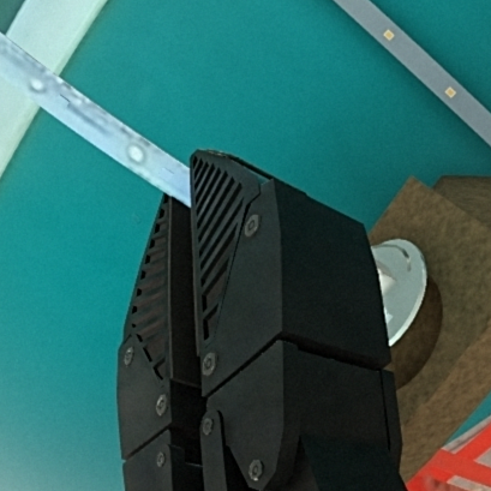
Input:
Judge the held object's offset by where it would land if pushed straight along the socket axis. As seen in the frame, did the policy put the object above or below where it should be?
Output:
Above

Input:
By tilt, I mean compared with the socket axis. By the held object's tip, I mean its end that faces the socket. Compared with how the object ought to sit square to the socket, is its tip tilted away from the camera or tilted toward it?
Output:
Toward it

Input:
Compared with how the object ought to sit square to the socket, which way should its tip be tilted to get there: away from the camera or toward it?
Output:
Away from the camera

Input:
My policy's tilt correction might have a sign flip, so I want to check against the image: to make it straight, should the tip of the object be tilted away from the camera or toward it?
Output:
The tip should be tilted away from the camera.

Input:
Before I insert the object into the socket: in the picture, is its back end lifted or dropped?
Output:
Lifted

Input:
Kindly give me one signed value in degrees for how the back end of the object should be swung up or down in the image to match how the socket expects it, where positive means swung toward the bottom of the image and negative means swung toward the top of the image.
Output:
+3°
